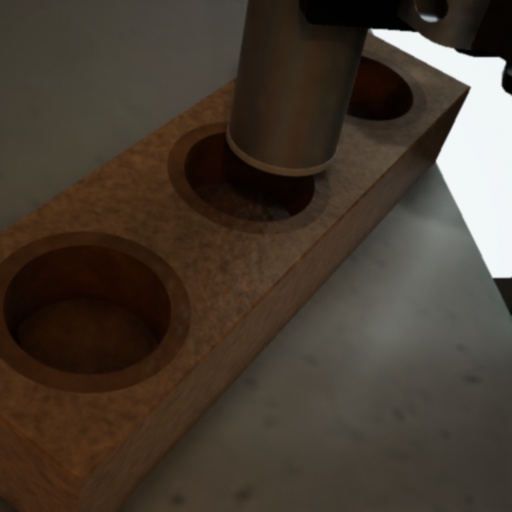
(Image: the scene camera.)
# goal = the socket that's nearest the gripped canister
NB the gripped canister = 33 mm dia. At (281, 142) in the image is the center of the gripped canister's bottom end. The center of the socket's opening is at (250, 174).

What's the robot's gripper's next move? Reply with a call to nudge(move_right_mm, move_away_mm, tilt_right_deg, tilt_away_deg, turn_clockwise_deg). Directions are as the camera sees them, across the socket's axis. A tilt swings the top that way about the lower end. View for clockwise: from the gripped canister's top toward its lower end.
nudge(-6.4, -9.2, 4, -4, 0)
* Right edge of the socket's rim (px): (314, 192)
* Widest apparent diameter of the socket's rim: 133 px
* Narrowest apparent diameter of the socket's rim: 85 px
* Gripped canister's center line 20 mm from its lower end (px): (294, 83)
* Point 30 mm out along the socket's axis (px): (272, 89)
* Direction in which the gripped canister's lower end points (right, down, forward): [-0.15, 0.73, 0.66]

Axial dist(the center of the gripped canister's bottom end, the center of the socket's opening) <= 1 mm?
No
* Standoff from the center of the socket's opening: 7.1 mm
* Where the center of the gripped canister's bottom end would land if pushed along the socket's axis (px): (276, 161)
